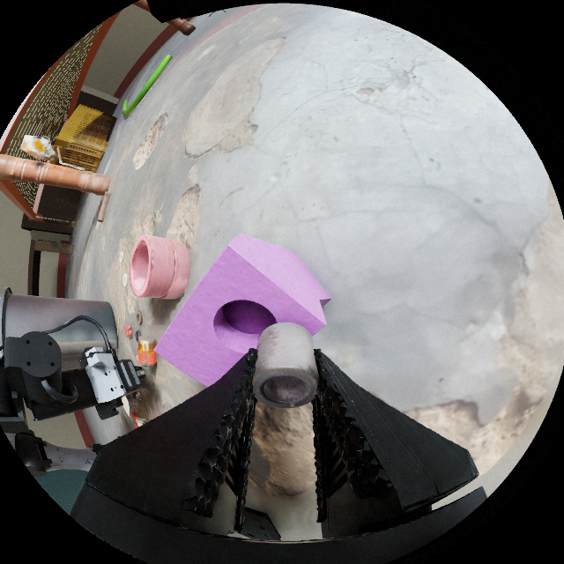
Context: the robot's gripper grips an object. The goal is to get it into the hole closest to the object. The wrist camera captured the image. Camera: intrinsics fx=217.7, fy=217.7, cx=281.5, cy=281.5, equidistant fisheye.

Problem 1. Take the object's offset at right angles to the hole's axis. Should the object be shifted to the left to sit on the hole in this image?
Yes
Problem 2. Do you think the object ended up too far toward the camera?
No
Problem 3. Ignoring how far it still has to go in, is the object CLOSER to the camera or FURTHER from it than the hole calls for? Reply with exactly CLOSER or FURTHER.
FURTHER
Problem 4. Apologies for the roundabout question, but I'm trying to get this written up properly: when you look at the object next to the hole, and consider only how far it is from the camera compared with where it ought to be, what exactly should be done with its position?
Move it closer to the camera
